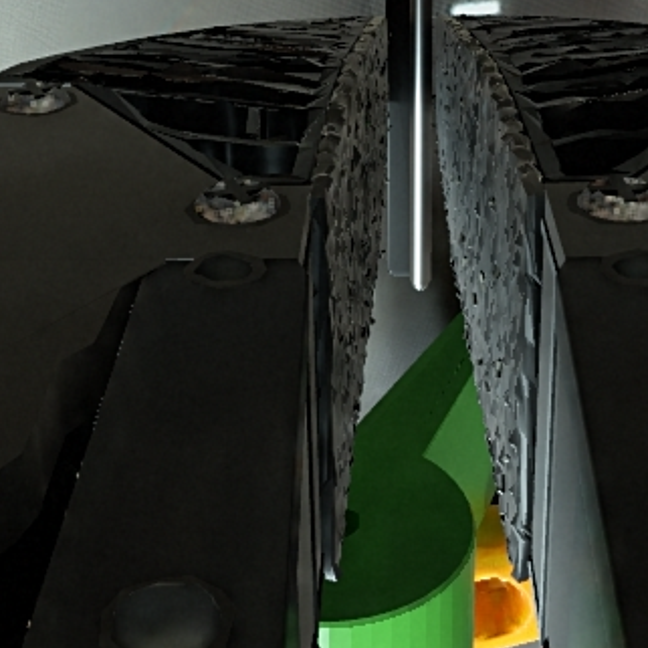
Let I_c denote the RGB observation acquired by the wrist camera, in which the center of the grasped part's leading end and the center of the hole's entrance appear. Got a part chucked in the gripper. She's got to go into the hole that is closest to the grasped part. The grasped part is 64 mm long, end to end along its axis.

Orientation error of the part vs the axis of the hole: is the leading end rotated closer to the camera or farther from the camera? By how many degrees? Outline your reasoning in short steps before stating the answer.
If it were straight, the part would be seen about 62° from end-on
It's seen about 60° from end-on
Its rear end leans 62 - 60 = 2° closer to the camera, so its leading end points farther from the camera
Final answer: Farther, 2°
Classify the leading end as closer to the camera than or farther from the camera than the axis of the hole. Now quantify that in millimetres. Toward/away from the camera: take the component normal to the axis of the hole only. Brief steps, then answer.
Leading end at (409, 284), hole at (327, 519)
Gap along the axis ≈ 28.1 mm
Pushed straight in, it lands at (410, 482)
Its miss has a component of 36.4 px farther from the camera
Scale that way ≈ 5.09 px/mm
Offset = 36.4 / 5.09 = 7.2 mm
Final answer: Farther, 7.2 mm
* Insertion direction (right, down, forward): [0.04, 0.91, 0.40]
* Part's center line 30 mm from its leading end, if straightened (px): (408, 39)
